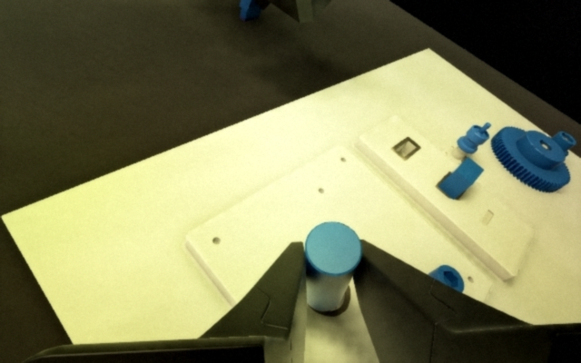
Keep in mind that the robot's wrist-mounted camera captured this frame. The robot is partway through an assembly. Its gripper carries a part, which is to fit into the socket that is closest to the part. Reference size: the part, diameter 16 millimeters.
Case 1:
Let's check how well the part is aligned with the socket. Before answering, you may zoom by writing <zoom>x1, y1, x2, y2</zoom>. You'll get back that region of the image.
<zoom>280, 173, 470, 363</zoom>
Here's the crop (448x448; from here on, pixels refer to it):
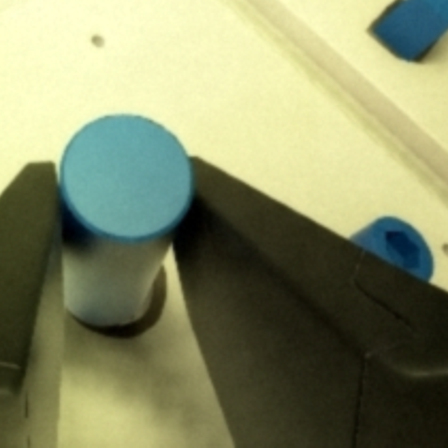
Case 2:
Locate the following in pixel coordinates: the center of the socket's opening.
(111, 275)
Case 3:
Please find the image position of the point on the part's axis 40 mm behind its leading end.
(120, 199)
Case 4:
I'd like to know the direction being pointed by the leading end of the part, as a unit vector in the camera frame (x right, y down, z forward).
[0.02, 0.54, 0.84]
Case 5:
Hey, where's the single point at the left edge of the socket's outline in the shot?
(66, 269)
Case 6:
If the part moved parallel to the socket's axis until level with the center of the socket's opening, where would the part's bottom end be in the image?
(94, 284)
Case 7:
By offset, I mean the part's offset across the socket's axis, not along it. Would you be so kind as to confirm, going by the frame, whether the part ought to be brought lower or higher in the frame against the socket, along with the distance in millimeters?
Higher, 2 mm
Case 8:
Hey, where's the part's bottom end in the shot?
(101, 277)
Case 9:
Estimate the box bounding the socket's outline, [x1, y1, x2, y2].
[67, 229, 155, 324]
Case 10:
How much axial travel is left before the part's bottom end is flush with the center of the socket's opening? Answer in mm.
4 mm
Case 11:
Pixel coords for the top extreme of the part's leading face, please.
(99, 231)
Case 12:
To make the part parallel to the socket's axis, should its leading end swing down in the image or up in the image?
Down
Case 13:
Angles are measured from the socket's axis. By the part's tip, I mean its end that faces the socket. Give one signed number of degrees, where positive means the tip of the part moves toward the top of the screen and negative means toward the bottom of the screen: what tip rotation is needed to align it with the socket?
-5.8
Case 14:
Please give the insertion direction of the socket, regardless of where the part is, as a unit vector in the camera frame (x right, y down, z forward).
[-0.29, 0.59, 0.75]
